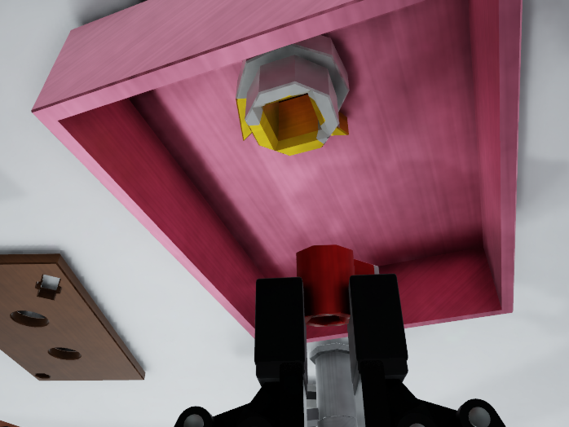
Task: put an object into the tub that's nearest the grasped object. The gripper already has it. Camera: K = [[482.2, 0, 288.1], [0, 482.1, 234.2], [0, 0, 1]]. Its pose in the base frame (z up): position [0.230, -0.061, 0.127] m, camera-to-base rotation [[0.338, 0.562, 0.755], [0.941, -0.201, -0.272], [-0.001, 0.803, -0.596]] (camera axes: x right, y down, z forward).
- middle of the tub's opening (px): x=335, y=238
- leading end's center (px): x=339, y=259
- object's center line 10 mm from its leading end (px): x=342, y=303
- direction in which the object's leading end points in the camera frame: [-0.02, -0.92, 0.39]
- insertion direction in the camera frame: [0.00, -0.80, 0.60]
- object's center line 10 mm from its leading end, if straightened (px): x=342, y=298
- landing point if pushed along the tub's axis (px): x=338, y=250
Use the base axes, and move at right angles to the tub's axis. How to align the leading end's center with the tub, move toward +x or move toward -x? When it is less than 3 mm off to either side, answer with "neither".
-x
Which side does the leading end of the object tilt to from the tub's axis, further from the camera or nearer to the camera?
nearer
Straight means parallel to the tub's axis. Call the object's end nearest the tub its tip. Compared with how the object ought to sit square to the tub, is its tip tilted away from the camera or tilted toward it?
Toward it
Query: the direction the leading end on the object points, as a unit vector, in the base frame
[-0.23, 0.06, -0.97]
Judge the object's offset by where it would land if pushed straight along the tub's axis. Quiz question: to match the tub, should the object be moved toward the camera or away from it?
Toward it
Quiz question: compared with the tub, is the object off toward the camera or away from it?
Away from it
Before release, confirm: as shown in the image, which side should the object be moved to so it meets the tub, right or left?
Left
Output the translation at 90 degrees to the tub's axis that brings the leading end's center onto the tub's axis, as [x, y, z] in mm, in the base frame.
[-4.6, 0.4, 0.0]
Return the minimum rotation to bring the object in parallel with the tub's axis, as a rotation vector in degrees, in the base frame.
[-3, -13, 0]
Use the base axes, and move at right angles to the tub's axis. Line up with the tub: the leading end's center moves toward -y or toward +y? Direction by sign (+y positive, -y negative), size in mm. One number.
0.4
